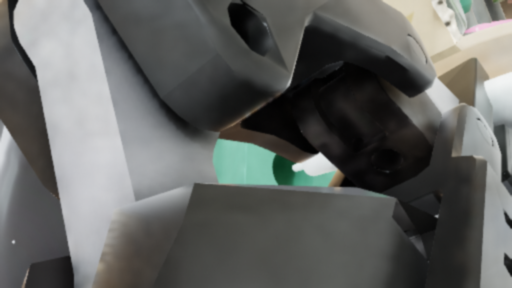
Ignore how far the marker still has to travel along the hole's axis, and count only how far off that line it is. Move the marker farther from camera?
Yes
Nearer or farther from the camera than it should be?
nearer
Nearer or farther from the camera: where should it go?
farther
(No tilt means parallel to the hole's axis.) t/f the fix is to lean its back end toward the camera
false
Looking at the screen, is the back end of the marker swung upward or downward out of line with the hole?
downward
